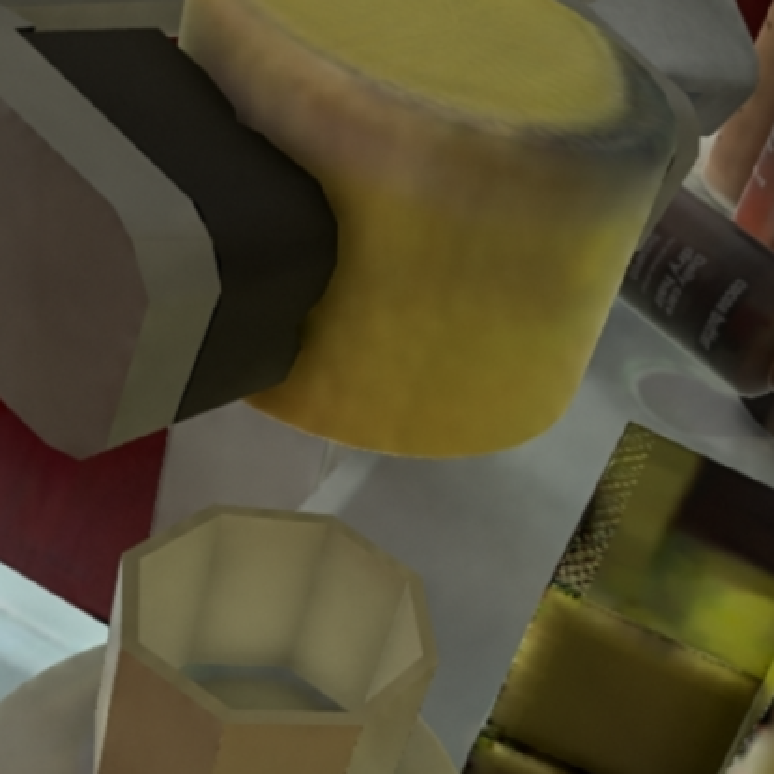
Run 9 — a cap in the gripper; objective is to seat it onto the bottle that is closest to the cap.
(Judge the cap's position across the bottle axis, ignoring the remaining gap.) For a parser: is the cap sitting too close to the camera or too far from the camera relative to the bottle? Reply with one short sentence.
It is too far from the camera.

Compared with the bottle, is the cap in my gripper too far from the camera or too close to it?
It's too far from the camera.

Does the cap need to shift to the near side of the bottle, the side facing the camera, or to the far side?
near

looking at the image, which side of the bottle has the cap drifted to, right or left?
right

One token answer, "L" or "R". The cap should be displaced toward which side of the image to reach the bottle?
L
